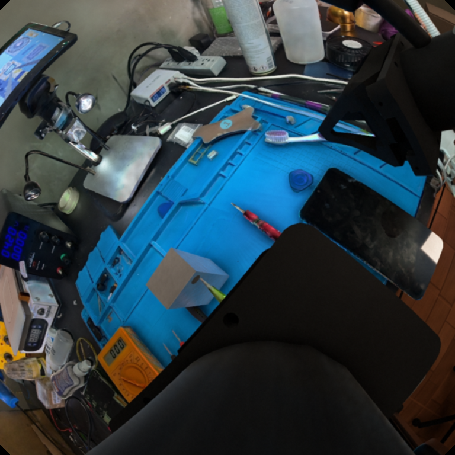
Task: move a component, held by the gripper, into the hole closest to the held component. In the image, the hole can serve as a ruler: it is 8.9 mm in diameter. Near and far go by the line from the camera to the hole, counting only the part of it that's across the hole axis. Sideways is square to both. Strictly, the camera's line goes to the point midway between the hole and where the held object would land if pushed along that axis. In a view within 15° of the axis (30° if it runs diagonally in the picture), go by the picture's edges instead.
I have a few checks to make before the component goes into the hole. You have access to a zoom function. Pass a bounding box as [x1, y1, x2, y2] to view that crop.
[150, 230, 250, 330]
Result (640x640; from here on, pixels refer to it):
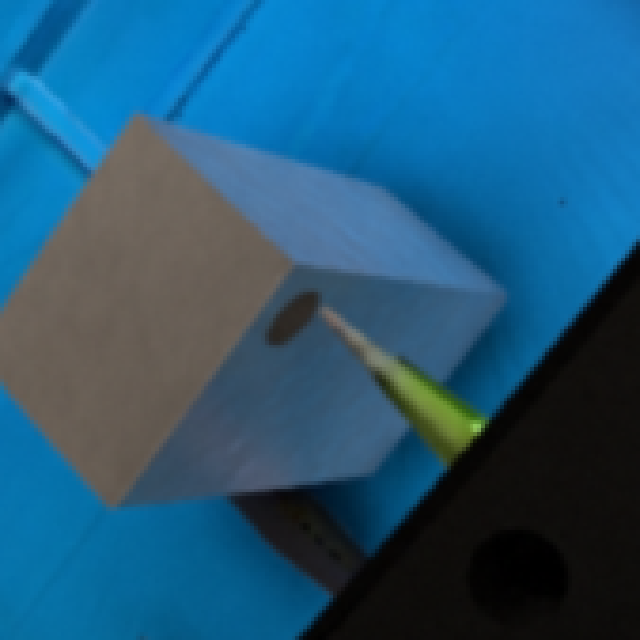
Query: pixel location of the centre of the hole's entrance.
[293, 318]
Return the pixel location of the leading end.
[322, 309]
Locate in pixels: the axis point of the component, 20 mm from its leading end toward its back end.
[441, 420]
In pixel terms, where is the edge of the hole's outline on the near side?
[282, 308]
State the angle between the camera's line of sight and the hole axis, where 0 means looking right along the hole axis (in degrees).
67.1°
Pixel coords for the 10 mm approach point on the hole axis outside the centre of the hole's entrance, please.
[350, 371]
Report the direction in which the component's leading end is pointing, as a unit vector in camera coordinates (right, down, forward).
[-0.72, -0.55, 0.42]
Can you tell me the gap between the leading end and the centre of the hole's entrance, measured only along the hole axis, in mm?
3 mm
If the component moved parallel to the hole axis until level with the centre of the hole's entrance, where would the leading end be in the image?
[305, 293]
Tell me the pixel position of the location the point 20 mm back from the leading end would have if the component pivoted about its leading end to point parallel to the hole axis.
[443, 418]
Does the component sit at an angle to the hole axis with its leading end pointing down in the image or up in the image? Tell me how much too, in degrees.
up, 0.8°
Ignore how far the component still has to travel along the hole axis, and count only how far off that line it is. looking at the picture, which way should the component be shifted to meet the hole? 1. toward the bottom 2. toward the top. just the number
1
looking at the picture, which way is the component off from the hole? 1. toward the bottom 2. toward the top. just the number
2
